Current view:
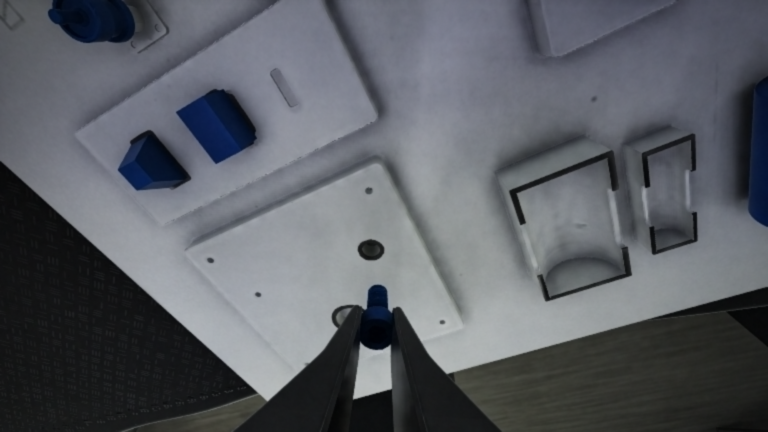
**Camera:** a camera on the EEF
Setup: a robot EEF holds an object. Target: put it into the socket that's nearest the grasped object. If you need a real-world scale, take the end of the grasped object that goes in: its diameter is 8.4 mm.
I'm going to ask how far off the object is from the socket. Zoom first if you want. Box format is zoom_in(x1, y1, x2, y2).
zoom_in(280, 190, 470, 380)
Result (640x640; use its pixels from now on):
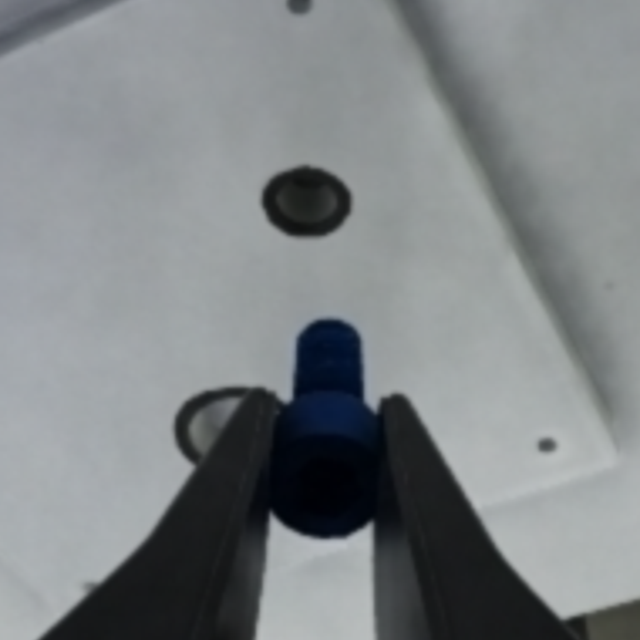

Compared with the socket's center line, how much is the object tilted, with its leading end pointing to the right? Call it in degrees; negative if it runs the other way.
0

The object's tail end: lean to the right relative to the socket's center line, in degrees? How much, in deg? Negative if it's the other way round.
0

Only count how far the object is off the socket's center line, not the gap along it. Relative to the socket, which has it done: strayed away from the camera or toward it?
away

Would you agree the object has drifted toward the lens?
No

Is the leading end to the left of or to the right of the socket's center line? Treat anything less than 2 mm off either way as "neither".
right

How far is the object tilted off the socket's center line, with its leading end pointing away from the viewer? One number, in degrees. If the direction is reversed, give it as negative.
13
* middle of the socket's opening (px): (306, 203)
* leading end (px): (329, 345)
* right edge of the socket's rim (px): (337, 205)
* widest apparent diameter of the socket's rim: 61 px
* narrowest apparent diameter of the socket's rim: 49 px
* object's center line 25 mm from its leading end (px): (323, 469)
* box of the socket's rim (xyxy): [276, 178, 337, 227]
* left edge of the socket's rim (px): (276, 201)
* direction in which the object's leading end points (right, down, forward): [0.00, -0.29, 0.96]
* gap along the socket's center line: 25.8 mm
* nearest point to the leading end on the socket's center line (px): (295, 324)
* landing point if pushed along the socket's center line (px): (335, 222)
